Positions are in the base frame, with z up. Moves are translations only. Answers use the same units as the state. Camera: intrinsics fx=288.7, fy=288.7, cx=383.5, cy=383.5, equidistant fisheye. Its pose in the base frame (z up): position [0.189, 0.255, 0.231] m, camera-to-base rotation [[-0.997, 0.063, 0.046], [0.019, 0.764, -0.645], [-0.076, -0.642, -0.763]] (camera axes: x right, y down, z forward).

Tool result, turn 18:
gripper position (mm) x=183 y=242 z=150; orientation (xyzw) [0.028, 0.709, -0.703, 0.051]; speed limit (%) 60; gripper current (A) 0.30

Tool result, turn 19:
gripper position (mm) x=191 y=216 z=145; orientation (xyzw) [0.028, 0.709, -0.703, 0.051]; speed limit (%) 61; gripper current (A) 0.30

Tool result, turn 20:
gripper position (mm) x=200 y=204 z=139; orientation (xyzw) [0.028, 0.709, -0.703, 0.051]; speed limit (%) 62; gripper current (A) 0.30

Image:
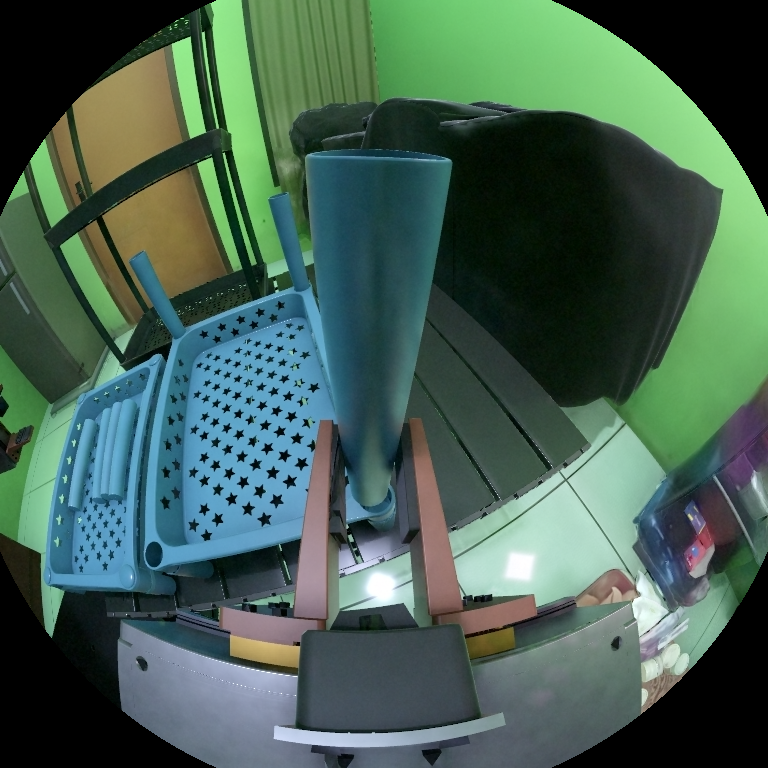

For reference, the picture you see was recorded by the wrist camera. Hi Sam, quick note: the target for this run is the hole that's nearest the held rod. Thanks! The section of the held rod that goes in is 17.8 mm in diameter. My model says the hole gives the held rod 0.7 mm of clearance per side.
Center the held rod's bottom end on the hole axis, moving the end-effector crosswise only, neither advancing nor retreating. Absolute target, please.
x=200 y=198 z=139
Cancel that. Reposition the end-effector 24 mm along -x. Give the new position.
x=176 y=204 z=139
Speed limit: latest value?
62%
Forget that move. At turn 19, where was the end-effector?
x=191 y=216 z=145
